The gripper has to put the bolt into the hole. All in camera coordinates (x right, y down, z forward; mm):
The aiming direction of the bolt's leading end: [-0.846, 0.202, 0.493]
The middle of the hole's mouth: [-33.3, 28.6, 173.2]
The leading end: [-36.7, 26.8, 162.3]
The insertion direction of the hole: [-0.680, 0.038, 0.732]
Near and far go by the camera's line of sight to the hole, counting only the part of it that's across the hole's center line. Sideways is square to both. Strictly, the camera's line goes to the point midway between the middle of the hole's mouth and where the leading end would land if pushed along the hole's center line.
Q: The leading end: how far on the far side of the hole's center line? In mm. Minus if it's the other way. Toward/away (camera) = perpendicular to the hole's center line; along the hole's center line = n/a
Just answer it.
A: -10.0

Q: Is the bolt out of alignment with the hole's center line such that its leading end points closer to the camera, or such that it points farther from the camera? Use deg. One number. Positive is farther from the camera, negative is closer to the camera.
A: -14.0

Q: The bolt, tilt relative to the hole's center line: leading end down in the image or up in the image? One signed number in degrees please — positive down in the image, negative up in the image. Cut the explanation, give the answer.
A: 13.3
